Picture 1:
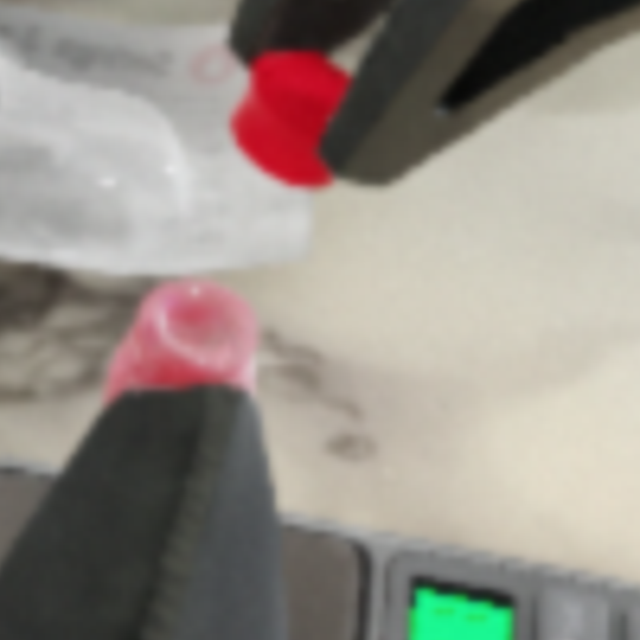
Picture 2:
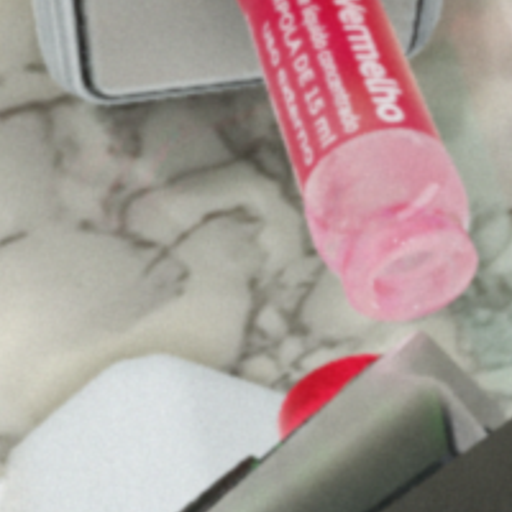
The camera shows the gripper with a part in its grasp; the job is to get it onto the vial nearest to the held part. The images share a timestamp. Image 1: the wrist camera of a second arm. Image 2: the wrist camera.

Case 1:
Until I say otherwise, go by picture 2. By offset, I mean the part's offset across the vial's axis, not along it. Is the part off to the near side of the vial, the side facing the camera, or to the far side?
near

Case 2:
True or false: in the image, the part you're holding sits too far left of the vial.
True

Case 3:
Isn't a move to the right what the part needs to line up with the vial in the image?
Yes

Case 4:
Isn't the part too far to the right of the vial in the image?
No

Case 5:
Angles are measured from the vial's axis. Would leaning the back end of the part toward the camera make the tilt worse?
Yes

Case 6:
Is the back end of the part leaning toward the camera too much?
Yes

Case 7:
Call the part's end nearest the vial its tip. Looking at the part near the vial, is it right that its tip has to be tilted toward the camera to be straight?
Yes
